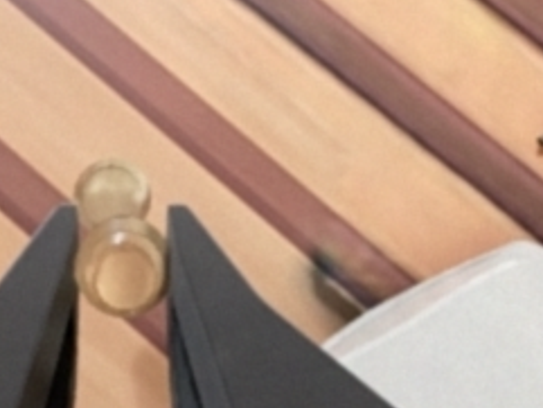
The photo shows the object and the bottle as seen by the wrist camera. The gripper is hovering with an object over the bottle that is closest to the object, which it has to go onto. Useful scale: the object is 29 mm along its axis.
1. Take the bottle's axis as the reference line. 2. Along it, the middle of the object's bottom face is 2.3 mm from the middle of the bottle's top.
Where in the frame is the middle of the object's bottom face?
[123, 258]
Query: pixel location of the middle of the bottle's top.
[110, 197]
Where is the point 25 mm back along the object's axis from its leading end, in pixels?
[124, 277]
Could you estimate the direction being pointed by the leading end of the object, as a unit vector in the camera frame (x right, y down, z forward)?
[-0.03, 0.11, 0.99]
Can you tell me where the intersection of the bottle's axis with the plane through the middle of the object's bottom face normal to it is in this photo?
[110, 197]
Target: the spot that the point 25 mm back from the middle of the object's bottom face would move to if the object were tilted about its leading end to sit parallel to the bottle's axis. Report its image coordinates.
[121, 274]
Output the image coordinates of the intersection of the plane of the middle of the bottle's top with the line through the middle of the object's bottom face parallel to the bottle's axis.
[123, 257]
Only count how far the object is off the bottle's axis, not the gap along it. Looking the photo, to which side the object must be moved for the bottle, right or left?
Left
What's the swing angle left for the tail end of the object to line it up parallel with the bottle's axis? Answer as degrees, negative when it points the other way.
1
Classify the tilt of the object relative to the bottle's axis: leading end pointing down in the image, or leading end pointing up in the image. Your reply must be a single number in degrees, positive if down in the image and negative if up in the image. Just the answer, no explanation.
-1
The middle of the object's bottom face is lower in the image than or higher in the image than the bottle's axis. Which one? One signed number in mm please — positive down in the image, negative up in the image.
9.6
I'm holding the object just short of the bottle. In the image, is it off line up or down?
down
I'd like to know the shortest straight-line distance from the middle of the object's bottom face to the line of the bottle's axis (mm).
9.9 mm
